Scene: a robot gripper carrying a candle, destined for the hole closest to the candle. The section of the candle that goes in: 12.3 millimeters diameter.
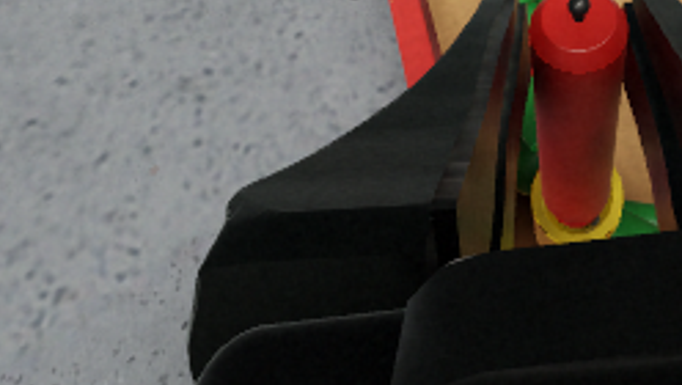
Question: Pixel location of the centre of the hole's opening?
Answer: (577, 194)

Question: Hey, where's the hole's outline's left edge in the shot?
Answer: (541, 194)

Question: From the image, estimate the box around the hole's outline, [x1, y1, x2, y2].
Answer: [541, 156, 612, 234]

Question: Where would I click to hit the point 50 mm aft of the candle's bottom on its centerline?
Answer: (577, 103)

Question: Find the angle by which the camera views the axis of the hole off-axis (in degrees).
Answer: 15.2 degrees

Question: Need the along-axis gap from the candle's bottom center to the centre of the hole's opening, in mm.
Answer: 11.5 mm

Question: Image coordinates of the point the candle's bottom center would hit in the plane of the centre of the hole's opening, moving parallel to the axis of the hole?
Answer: (575, 215)

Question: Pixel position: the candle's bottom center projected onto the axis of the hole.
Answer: (577, 180)

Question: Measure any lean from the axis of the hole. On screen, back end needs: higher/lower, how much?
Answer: Lower, 4.5°

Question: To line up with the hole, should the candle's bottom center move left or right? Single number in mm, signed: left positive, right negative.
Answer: -0.4

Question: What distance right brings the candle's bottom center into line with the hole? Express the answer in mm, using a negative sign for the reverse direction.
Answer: 0.4

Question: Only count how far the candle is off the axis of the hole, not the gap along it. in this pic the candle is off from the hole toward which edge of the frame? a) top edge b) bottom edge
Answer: b

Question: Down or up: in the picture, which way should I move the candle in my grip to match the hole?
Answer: up
